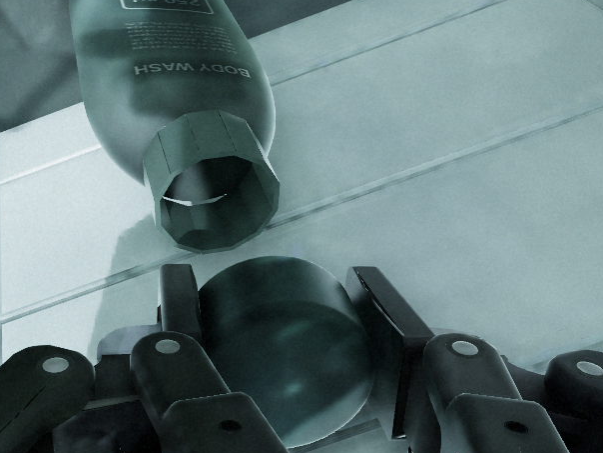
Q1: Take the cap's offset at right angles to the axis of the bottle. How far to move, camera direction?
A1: 10.9 mm toward the camera.
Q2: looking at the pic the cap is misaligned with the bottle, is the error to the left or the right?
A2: to the right
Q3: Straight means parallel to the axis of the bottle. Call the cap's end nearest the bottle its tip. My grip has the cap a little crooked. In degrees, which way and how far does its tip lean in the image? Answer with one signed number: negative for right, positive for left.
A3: -2°
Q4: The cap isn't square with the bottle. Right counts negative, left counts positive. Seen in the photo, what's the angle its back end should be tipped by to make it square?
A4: -2°
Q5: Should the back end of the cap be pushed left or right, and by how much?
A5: Right, 2°
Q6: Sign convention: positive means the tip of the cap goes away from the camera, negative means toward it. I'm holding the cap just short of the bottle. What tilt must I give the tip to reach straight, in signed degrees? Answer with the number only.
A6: -17
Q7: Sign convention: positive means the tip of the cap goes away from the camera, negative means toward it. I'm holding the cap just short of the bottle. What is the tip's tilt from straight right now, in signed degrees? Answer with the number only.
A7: 17
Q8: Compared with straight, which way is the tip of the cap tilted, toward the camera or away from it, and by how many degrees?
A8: Away from the camera, 17°
